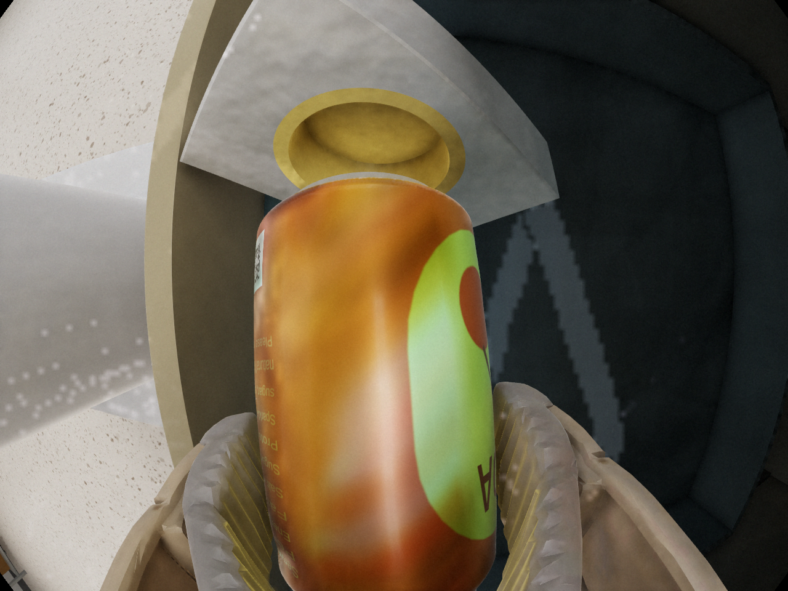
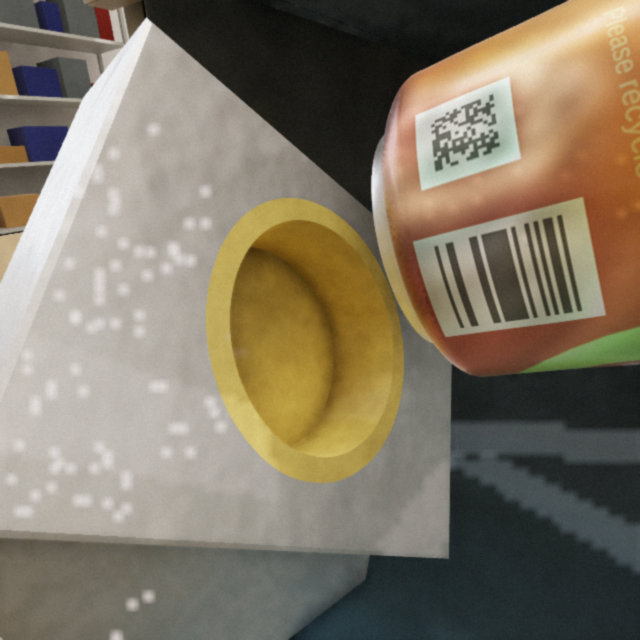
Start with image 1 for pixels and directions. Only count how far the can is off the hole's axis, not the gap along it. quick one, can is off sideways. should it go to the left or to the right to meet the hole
to the left
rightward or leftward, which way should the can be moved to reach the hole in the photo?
leftward
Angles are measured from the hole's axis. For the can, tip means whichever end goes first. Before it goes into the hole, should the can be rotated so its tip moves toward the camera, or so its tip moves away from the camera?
It should be rotated so its tip moves away from the camera.
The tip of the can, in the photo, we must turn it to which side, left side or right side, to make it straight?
right
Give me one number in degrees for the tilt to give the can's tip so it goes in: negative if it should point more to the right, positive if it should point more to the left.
-8°
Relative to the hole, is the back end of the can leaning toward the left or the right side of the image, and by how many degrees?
Toward the right side, 8 degrees
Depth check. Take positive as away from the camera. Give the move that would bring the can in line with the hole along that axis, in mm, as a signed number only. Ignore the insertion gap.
+17
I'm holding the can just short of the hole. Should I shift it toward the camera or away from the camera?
I should shift it away from the camera.
